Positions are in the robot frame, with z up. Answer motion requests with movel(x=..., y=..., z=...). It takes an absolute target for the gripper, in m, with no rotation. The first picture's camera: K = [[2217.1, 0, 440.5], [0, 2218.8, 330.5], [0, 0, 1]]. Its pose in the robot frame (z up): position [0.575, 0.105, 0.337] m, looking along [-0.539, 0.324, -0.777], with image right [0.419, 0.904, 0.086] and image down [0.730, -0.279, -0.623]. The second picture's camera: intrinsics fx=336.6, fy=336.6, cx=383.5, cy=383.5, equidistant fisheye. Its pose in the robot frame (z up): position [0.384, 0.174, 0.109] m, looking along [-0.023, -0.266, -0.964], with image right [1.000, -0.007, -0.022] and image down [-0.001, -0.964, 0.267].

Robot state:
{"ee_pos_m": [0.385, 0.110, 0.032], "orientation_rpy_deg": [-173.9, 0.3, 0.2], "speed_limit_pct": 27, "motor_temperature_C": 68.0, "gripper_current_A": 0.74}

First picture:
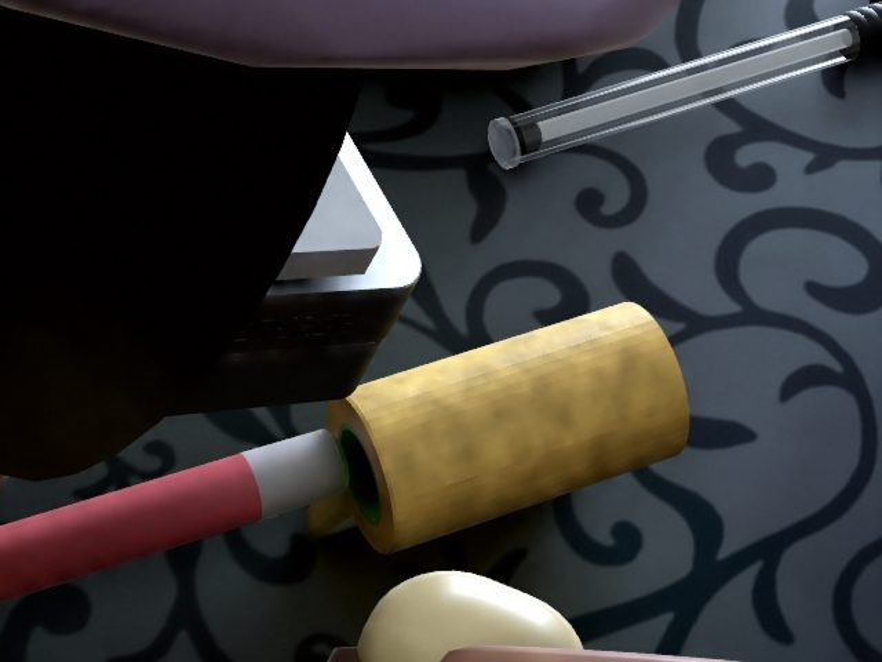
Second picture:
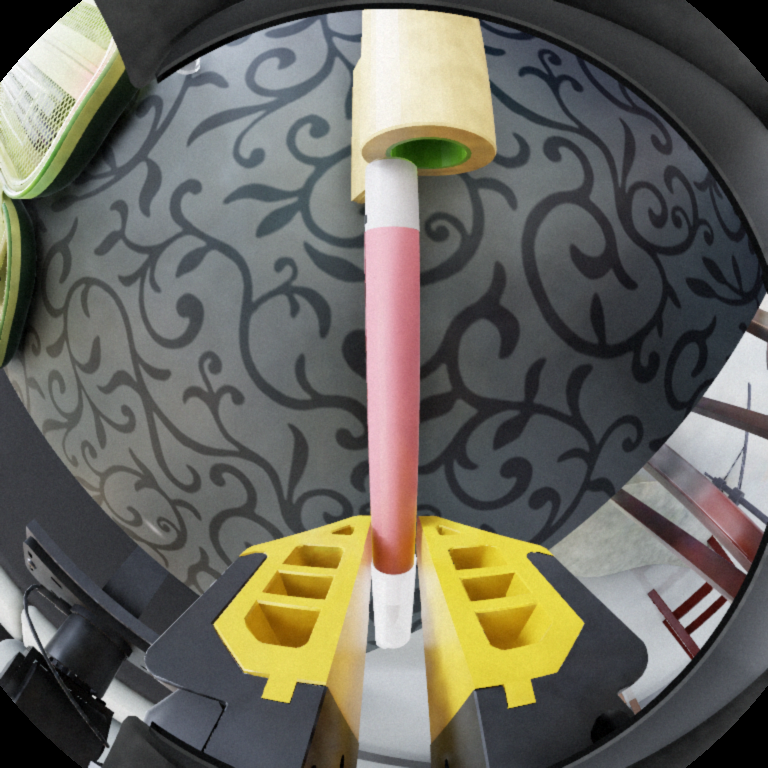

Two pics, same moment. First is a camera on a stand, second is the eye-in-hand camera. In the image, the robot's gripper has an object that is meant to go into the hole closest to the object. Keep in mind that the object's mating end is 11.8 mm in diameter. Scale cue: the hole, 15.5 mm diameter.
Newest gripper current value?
0.74 A
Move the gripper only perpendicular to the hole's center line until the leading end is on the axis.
movel(x=0.393, y=0.110, z=0.038)
